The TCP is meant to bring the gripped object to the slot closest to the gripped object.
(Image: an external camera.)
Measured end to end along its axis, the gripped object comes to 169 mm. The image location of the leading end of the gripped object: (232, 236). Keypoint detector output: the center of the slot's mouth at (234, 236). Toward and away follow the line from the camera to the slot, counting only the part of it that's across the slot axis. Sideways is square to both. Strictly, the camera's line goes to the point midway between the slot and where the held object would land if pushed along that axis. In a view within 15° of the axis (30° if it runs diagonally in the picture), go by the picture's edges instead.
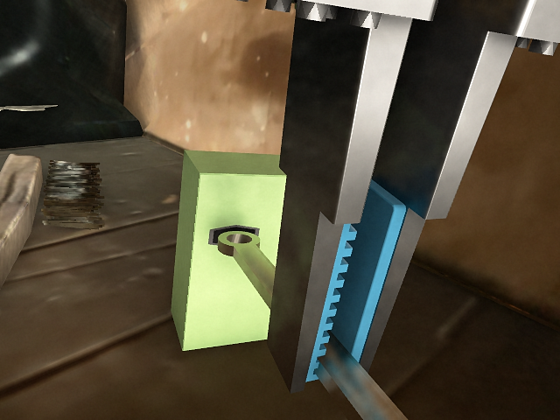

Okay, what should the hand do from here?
Swing the gripped object's back end 2.7° to the left and 4.9° away from the viewer, pivoting on its leading end. Shift the gripped object 7.0 mm away from the viewer. Then push it straight in.
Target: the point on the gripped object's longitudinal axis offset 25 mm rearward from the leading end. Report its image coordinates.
(252, 261)
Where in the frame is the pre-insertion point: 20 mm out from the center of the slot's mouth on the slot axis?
(248, 258)
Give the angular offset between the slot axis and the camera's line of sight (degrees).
32.7
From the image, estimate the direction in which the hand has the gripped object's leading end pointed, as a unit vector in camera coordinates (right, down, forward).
[-0.38, -0.32, 0.87]
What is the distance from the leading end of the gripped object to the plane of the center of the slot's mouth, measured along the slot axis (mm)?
10.3
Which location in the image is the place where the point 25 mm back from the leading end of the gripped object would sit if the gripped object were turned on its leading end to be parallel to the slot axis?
(252, 266)
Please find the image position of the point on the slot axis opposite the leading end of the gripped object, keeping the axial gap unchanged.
(241, 247)
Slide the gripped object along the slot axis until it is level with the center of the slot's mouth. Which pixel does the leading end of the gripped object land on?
(226, 225)
